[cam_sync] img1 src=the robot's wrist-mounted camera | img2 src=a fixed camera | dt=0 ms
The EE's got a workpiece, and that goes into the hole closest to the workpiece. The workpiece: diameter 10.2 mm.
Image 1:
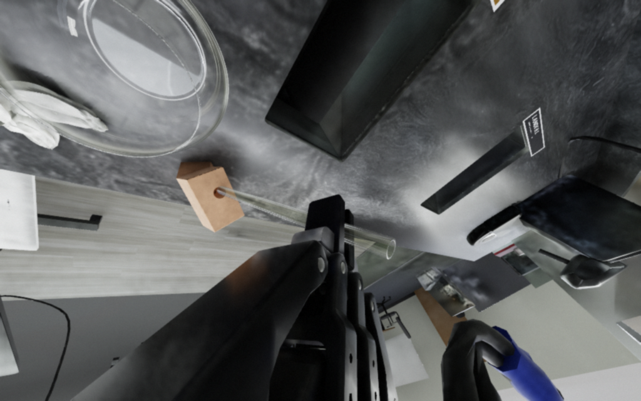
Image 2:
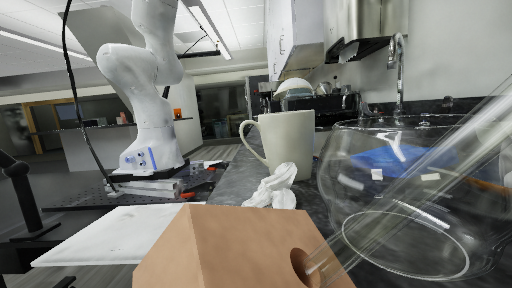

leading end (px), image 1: (221, 190)
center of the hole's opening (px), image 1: (219, 192)
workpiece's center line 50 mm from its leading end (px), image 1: (240, 196)
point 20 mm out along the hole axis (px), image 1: (227, 194)
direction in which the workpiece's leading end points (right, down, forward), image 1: [-0.72, -0.17, 0.67]
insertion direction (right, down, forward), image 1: [-0.74, -0.11, 0.66]
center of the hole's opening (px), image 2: (305, 267)
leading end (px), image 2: (314, 272)
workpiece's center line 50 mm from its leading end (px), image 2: (437, 170)
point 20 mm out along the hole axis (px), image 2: (348, 235)
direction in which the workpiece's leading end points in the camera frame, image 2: [-0.55, 0.77, 0.33]
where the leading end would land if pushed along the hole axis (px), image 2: (313, 274)
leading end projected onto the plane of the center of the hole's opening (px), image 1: (221, 190)

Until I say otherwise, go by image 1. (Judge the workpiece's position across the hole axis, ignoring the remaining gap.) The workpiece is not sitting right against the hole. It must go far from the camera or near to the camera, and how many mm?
Near to the camera, by 0.7 mm.

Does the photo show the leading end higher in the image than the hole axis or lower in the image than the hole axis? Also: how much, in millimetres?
higher, 3.5 mm

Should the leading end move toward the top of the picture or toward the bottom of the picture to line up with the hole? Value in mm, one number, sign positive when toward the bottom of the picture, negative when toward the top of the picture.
3.5

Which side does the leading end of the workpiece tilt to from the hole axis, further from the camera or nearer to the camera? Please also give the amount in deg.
further, 1 deg

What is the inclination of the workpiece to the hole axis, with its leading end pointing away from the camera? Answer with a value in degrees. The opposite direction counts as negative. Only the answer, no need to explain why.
1

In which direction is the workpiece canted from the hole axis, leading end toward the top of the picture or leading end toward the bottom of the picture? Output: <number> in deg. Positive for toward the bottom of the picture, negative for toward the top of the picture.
-3

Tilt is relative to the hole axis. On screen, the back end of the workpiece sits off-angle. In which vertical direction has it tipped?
Down
